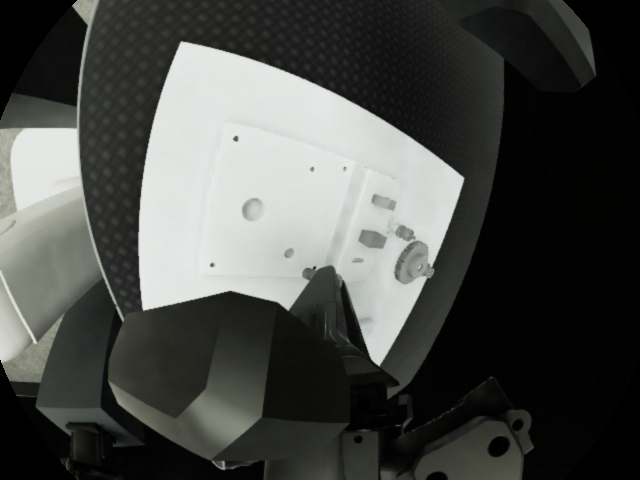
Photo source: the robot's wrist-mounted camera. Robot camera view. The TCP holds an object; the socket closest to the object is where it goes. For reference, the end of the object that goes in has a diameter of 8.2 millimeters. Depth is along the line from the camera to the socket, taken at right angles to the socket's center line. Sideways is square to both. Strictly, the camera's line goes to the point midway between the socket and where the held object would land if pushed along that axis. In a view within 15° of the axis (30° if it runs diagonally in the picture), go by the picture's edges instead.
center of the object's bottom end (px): (306, 273)
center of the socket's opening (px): (289, 253)
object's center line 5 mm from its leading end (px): (311, 274)
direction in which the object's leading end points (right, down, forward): [-0.71, -0.16, 0.68]
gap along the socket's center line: 31.7 mm
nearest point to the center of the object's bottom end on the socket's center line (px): (307, 272)
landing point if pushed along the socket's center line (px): (288, 253)
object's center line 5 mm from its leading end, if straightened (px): (309, 276)
